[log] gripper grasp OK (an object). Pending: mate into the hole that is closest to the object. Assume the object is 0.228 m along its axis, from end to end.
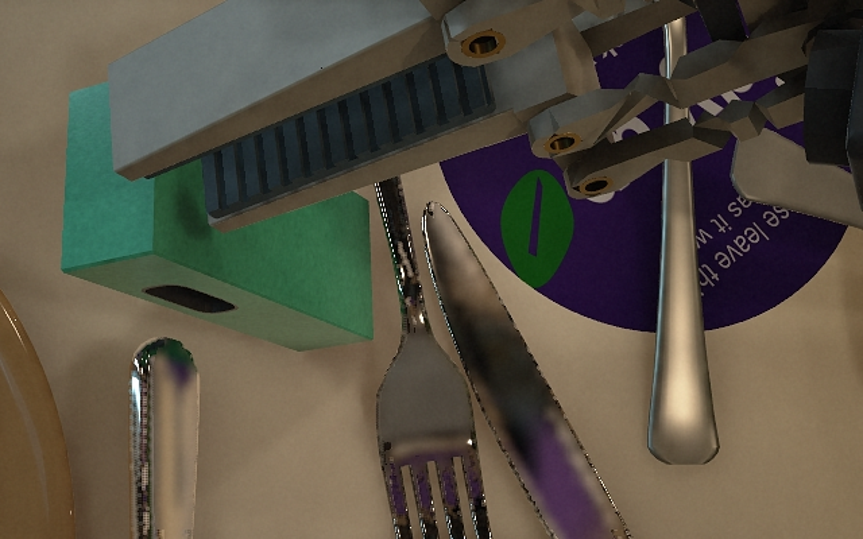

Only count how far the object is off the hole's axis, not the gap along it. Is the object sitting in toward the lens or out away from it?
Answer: out

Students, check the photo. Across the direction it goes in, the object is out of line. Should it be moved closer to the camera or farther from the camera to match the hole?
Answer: Closer

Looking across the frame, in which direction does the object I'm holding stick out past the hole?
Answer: To the left.
